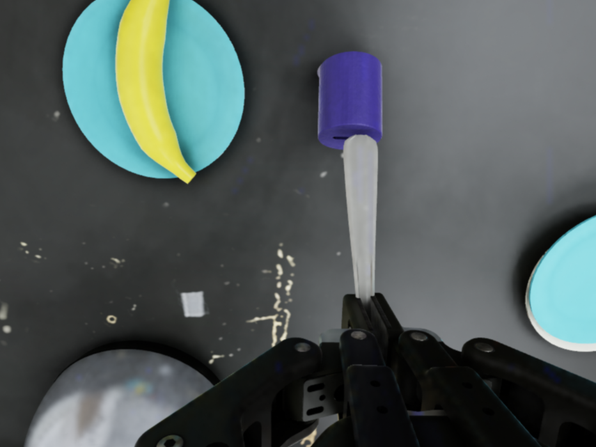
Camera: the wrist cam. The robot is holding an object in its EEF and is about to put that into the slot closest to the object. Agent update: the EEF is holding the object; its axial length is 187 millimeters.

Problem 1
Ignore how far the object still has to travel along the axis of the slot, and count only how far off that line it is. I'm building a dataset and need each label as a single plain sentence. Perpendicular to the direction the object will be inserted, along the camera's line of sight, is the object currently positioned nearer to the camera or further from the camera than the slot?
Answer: It is positioned nearer to the camera.
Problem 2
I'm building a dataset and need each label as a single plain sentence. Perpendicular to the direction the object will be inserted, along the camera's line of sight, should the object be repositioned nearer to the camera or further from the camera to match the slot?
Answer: It should be repositioned further from the camera.
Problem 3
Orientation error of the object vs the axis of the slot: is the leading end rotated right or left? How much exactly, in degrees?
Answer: Left, 2 deg
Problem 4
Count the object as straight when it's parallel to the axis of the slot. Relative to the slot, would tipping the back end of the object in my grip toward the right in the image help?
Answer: No
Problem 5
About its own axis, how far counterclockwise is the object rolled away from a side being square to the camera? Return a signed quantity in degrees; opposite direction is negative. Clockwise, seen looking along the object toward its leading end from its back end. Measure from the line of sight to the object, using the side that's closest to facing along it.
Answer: -11
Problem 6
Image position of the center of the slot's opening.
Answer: (349, 138)
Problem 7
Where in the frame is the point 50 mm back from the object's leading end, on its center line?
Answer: (362, 241)
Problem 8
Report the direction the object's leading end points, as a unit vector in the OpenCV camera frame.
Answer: [0.01, -0.98, 0.19]
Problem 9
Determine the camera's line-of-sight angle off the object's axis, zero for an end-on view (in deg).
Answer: 65 deg
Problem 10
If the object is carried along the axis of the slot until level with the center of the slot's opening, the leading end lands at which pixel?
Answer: (360, 129)
